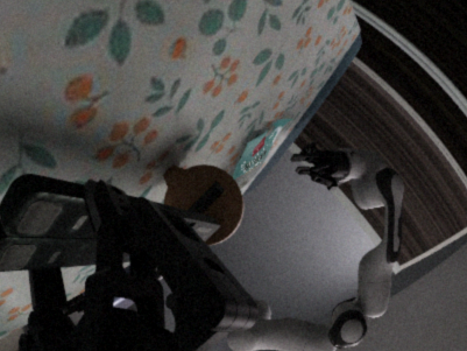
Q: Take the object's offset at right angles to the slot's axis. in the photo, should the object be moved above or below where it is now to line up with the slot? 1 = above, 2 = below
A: 1
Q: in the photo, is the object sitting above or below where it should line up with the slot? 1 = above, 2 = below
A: 2
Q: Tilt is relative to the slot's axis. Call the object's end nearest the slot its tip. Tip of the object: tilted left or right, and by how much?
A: Right by 9°
